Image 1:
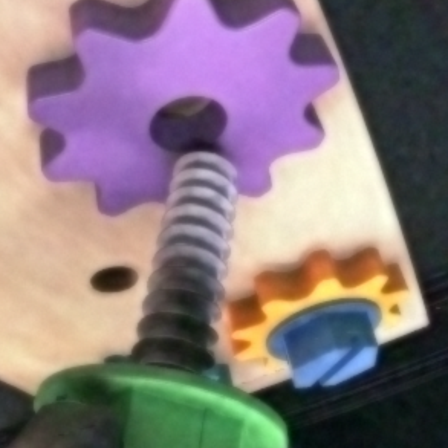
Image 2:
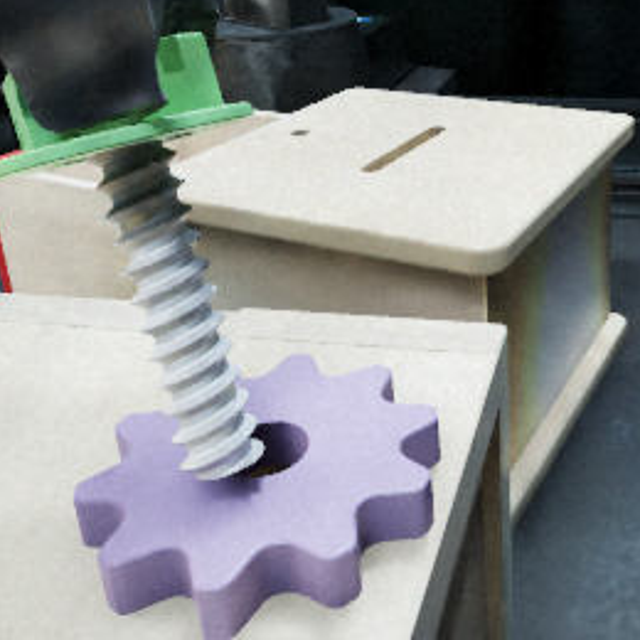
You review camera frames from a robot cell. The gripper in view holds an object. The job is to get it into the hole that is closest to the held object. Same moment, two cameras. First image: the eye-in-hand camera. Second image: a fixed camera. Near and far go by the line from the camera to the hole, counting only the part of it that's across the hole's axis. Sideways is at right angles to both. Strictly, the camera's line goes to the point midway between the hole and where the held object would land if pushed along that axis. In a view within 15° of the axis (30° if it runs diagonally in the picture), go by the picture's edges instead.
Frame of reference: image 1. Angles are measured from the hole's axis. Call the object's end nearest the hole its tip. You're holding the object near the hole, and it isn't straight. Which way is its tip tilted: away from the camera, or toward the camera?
away

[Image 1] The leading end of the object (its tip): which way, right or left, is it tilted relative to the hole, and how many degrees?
Right, 18°

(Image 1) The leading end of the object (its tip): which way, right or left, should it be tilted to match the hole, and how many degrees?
Left, 18°

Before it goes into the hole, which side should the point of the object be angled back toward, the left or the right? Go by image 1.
It should be angled back toward the left.

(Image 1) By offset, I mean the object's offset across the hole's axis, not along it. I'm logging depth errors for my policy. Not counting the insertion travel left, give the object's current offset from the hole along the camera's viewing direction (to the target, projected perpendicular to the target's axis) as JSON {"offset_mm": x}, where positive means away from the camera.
{"offset_mm": 8}

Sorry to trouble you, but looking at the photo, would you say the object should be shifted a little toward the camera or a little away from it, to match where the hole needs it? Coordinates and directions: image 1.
toward

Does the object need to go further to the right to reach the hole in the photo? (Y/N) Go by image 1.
N

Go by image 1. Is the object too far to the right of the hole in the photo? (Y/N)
Y
